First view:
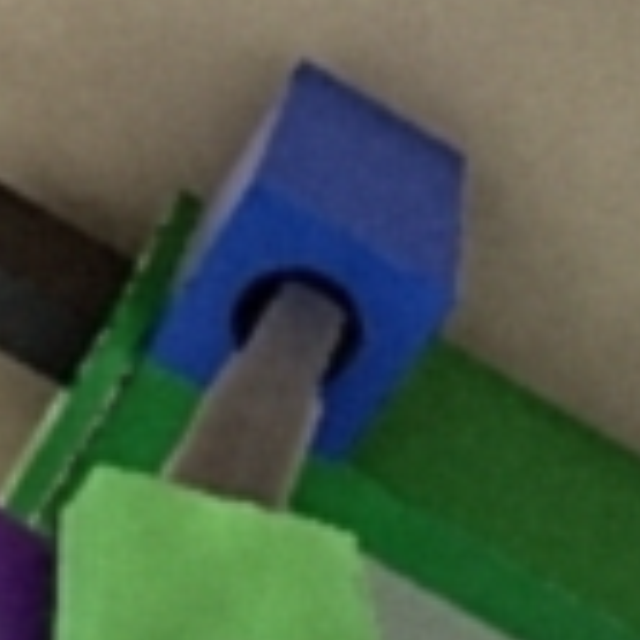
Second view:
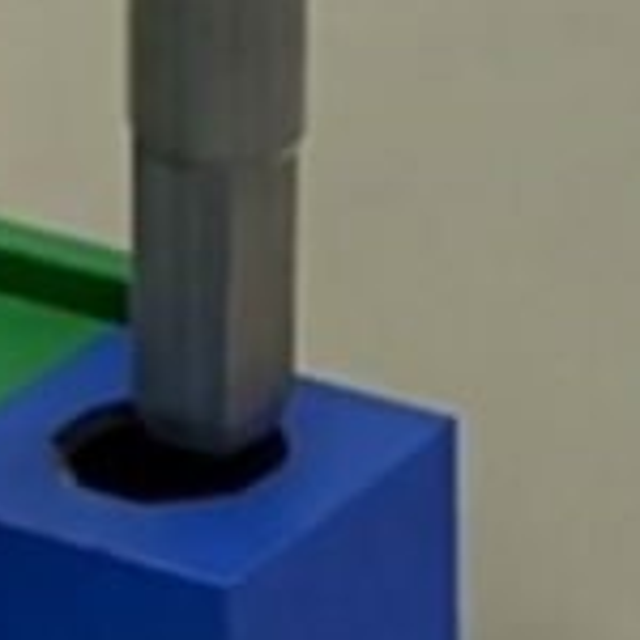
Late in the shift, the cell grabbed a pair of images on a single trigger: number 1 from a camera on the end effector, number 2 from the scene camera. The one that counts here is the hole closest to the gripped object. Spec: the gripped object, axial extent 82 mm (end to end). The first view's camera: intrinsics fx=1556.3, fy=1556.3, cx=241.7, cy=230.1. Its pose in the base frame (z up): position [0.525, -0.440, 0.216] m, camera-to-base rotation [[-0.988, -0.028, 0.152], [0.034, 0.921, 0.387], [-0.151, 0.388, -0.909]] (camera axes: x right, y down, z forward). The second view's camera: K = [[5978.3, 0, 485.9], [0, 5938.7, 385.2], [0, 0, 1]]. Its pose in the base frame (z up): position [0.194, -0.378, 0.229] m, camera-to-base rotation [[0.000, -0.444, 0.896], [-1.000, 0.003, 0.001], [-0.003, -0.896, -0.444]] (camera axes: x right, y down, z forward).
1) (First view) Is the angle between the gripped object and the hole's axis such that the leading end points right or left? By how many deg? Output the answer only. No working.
4 degrees right

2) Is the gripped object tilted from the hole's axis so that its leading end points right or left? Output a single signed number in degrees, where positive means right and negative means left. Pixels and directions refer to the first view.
4

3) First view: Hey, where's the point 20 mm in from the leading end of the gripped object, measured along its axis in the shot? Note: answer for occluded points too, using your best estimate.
[270, 388]

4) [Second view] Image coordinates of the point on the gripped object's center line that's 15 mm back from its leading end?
[214, 224]

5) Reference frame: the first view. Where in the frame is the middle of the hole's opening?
[296, 328]

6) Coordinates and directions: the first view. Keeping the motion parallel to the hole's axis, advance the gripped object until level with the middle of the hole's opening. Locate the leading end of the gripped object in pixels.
[306, 306]

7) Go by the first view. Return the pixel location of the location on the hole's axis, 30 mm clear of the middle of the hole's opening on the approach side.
[261, 458]

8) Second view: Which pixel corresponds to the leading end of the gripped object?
[212, 435]

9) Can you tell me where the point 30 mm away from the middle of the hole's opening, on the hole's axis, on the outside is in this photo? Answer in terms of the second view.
[156, 32]

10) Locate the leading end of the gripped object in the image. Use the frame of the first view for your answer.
[304, 312]

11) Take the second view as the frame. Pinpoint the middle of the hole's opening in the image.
[168, 447]

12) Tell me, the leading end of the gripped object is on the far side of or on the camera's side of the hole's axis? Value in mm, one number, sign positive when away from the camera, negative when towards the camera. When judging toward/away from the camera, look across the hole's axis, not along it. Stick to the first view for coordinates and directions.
-3.2

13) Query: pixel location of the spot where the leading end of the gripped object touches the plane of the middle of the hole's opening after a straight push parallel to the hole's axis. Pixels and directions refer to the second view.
[212, 456]

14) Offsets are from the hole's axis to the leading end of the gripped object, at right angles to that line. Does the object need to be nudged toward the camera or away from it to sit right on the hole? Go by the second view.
Away from it
